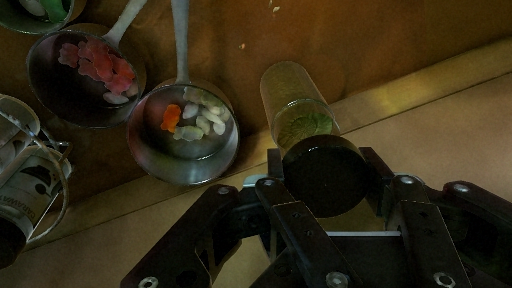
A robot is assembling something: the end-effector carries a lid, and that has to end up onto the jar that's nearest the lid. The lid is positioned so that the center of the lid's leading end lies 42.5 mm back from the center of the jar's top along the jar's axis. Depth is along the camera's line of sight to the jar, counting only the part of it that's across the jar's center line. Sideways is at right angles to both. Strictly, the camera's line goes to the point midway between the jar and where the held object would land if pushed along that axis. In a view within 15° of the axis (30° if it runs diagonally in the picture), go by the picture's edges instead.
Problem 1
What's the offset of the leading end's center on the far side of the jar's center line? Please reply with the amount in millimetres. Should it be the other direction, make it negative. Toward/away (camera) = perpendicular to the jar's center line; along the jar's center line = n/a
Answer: 0
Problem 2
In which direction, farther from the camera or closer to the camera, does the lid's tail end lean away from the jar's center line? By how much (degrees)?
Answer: 9 degrees closer
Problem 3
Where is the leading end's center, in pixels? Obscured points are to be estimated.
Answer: (321, 171)
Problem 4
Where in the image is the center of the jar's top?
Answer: (303, 130)
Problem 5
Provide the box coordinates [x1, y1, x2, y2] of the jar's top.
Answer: [276, 104, 332, 153]
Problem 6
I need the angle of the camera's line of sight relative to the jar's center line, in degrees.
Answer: 35
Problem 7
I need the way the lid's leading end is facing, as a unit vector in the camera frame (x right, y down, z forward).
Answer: [0.02, -0.47, 0.88]
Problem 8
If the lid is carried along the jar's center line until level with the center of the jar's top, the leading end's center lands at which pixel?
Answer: (303, 130)
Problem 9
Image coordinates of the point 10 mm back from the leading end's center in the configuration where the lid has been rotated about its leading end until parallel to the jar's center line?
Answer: (326, 184)
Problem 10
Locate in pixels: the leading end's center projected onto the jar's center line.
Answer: (321, 171)
